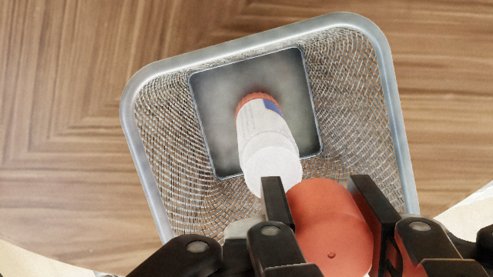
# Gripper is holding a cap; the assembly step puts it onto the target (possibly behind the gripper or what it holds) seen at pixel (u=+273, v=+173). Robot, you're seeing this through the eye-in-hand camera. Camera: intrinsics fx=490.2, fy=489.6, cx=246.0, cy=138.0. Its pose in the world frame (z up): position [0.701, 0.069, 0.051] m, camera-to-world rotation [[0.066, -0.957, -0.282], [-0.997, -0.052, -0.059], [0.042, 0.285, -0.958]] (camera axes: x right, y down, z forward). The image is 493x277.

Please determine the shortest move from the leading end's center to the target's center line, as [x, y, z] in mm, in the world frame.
[2.5, 11.9, 0.0]
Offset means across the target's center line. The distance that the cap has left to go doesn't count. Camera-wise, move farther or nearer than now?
Nearer
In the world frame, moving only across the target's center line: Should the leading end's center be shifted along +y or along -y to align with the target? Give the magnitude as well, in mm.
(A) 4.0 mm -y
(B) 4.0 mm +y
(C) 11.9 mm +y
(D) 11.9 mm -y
C
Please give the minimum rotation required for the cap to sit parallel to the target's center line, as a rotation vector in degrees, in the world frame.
[0, 2, 0]
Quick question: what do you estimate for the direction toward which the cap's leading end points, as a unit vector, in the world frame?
[0.03, 0.00, -1.00]
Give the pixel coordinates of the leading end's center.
(316, 214)
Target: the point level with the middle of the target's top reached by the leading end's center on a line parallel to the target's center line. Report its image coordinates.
(302, 181)
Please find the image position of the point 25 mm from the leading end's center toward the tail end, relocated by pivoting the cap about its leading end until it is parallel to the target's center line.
(331, 251)
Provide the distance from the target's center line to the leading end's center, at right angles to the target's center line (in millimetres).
12.2 mm
